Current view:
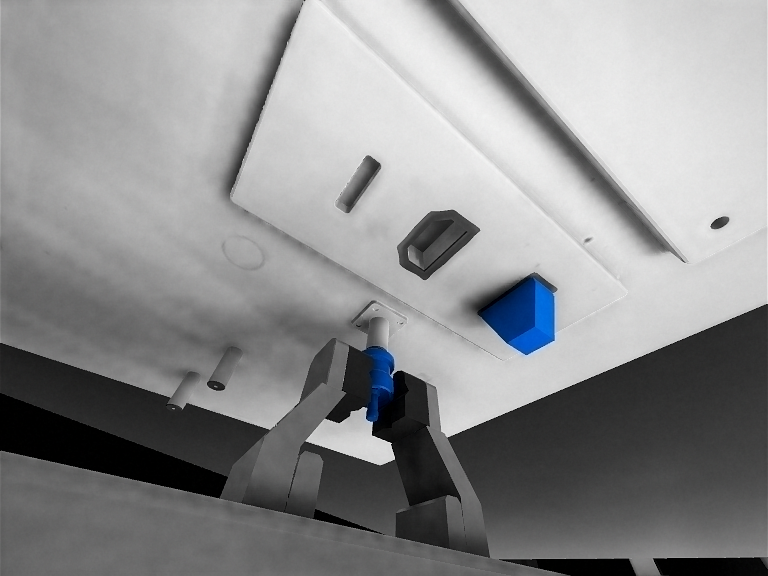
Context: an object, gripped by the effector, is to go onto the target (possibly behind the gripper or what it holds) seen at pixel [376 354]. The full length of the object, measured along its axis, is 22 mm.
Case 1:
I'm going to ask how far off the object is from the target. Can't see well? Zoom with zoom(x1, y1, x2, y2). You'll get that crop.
zoom(330, 320, 440, 430)
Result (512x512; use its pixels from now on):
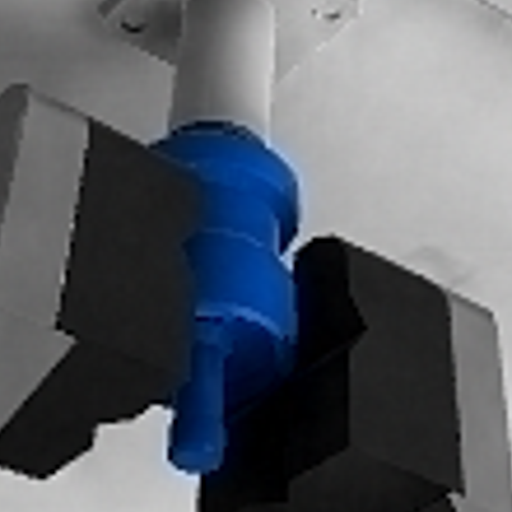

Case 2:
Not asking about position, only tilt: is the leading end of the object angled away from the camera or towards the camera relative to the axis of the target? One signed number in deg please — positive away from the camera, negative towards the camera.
+4

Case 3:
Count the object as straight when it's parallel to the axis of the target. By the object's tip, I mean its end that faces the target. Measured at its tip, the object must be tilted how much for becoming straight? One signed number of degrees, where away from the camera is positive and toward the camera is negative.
-4°

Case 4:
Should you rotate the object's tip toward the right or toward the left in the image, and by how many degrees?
Toward the right, 3°

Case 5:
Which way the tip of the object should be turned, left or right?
It should be turned to the right.

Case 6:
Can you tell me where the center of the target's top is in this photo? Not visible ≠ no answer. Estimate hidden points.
(215, 158)

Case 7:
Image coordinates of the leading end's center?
(206, 189)

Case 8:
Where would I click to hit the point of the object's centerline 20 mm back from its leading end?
(196, 431)

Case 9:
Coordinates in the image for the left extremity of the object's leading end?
(113, 184)

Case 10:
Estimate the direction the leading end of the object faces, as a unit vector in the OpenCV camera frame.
[0.01, -0.60, 0.80]

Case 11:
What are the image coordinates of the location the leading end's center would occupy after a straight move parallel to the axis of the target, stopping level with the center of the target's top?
(210, 157)

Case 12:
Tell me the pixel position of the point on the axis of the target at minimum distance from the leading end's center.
(212, 191)
